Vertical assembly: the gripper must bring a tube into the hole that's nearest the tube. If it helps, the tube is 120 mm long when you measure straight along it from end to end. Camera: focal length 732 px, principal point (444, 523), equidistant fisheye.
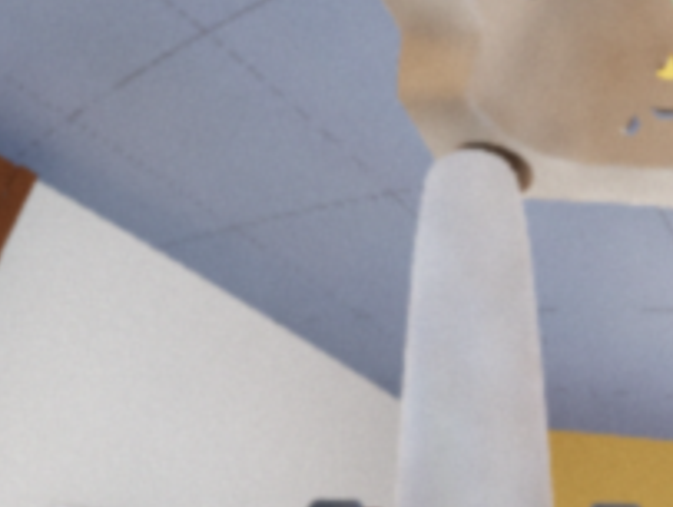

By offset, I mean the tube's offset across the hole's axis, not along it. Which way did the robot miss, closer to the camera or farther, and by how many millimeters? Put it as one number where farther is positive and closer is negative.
-10 mm
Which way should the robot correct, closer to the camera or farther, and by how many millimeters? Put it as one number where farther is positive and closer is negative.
+10 mm
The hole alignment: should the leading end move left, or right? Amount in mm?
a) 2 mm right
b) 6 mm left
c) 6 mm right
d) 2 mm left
a
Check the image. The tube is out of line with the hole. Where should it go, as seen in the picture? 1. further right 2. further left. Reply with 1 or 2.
1
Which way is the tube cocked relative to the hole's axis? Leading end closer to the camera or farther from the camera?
Farther
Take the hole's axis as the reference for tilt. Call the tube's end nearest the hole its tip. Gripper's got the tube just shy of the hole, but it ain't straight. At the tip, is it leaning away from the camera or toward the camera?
Away
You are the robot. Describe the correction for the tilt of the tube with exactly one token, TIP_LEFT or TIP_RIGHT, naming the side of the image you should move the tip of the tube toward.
TIP_RIGHT
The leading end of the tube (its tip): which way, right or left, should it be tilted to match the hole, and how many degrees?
Right, 10°
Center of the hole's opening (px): (489, 169)
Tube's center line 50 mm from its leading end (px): (473, 427)
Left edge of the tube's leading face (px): (425, 177)
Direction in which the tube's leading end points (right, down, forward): [0.02, -0.87, 0.49]
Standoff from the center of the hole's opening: 11 mm
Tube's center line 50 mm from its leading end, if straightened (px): (385, 474)
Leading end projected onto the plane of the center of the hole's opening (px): (487, 134)
